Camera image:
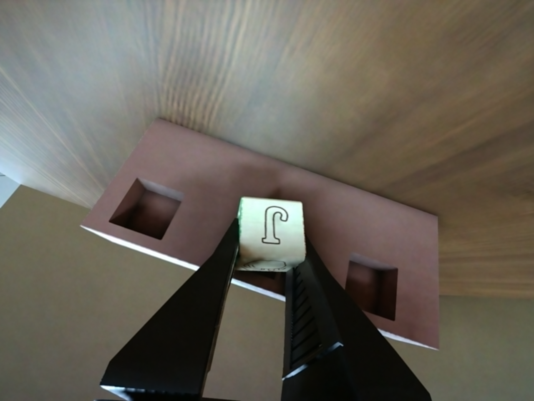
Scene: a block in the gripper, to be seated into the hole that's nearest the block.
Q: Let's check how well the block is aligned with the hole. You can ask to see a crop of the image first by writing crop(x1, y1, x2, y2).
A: crop(190, 200, 320, 330)
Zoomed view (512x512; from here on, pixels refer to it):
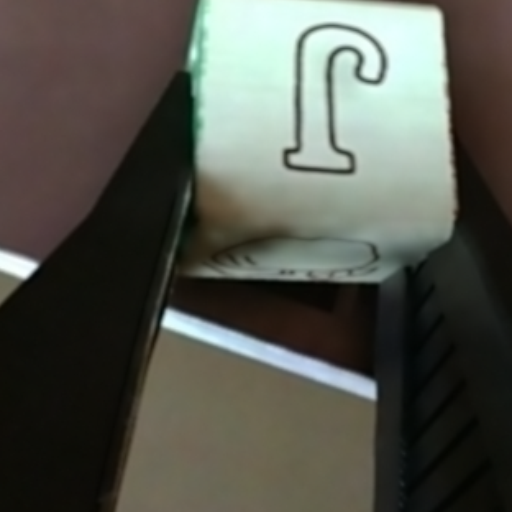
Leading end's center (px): (283, 175)
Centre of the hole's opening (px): (279, 181)
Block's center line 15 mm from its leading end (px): (303, 142)
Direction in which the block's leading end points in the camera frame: [-0.20, 0.45, 0.87]
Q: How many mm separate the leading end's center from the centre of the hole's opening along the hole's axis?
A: Can't tell exactly when looking along the axis: probably 0 to 11 mm. A look from the side would settle it.
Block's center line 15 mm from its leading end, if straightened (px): (297, 150)
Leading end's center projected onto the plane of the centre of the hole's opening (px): (280, 181)
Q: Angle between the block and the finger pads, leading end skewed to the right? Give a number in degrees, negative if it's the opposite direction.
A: -0.2
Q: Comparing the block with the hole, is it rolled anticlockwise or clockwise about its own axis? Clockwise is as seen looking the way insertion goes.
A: Anticlockwise
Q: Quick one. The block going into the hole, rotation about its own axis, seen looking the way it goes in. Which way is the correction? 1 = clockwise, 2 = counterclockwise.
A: 1
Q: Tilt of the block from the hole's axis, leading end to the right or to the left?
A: Left
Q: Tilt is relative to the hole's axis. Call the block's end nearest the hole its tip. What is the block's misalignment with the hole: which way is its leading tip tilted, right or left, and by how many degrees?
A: Left, 3.0 degrees
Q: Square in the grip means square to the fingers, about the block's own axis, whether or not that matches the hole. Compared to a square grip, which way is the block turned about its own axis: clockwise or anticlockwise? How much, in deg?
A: Anticlockwise, 7.4°
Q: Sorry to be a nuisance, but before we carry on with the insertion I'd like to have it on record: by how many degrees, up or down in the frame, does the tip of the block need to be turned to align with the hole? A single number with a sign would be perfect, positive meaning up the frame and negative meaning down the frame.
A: +4.0°
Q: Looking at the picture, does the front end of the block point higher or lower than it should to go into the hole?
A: lower
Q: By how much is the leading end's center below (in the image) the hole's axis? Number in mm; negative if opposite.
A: -0.1
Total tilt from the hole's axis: 5.0°
